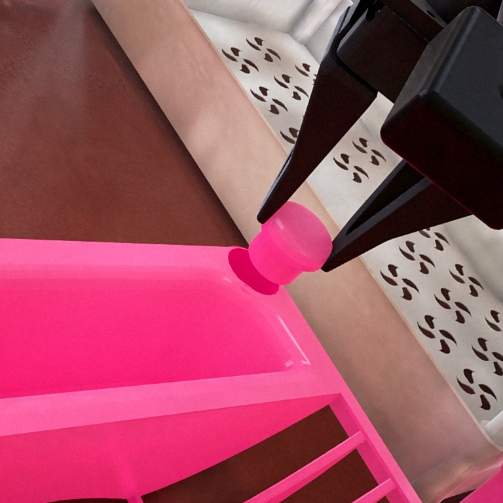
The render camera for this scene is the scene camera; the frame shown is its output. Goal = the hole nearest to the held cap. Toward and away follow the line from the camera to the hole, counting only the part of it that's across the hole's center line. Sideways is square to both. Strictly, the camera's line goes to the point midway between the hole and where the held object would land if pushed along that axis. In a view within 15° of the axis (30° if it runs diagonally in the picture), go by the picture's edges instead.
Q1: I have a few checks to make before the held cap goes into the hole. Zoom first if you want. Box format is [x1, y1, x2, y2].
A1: [180, 190, 320, 330]
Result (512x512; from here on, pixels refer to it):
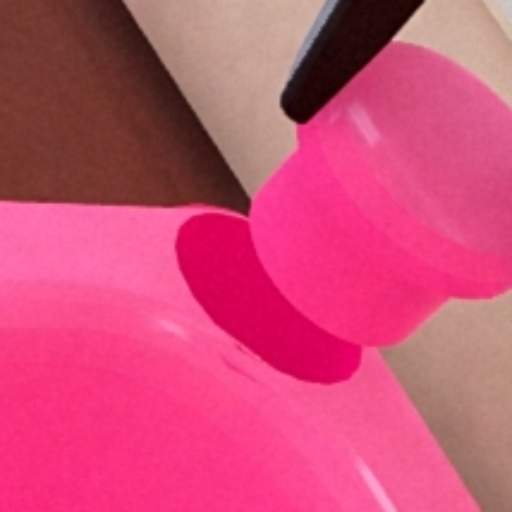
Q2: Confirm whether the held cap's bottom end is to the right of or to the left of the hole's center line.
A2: right
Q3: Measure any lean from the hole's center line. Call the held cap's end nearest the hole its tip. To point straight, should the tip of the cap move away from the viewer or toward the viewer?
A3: toward
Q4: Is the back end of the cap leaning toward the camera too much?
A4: Yes
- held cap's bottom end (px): (337, 260)
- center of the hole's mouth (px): (268, 298)
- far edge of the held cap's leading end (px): (377, 214)
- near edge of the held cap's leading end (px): (295, 307)
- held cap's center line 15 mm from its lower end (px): (420, 175)
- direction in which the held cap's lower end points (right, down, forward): [-0.56, 0.58, 0.59]
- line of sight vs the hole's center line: 60°
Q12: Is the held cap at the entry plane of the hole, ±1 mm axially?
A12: no
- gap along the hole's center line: 9 mm
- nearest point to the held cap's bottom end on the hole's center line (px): (315, 244)
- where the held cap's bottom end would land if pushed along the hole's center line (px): (289, 314)
